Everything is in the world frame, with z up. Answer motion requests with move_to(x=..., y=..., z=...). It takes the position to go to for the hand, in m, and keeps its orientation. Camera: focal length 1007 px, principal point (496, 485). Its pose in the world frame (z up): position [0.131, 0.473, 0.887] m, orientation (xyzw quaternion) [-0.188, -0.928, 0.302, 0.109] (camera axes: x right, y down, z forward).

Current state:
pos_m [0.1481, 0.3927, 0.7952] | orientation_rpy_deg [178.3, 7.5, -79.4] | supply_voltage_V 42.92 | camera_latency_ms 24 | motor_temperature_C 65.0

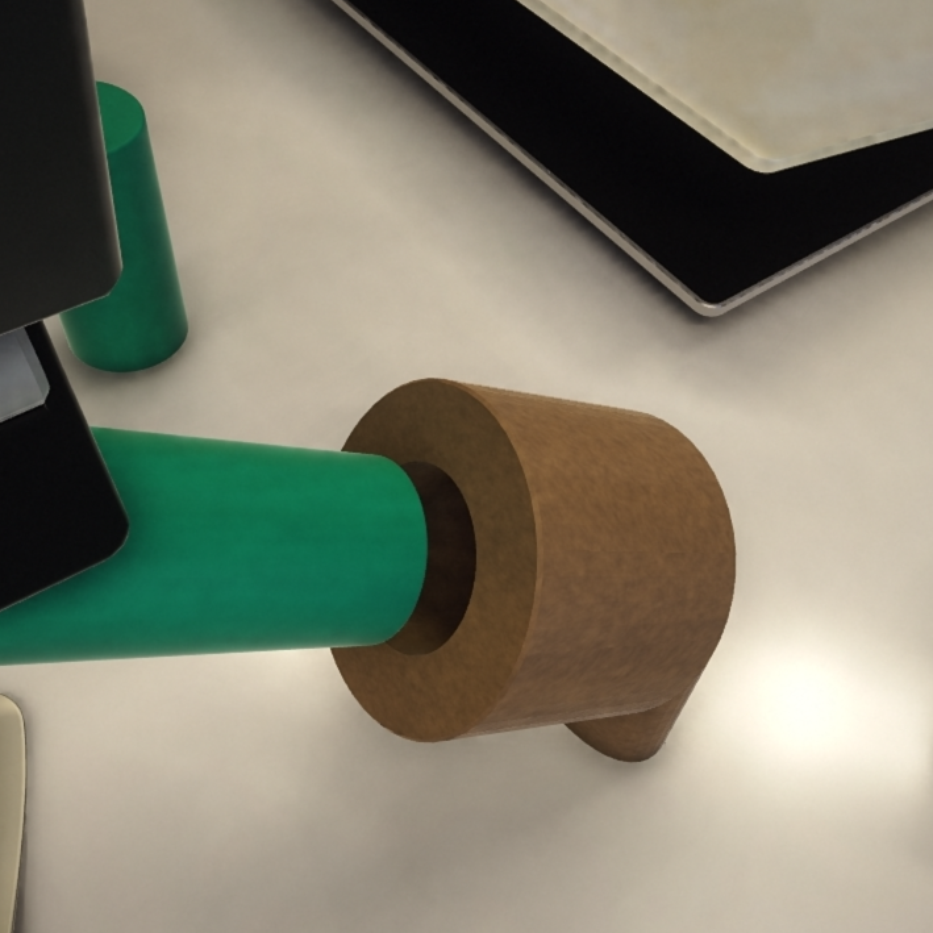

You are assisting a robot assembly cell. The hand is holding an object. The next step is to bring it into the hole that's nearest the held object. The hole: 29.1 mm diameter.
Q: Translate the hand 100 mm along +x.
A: move_to(x=0.2481, y=0.3927, z=0.7952)

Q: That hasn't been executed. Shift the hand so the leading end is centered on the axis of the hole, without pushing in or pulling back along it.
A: move_to(x=0.1473, y=0.3955, z=0.7966)
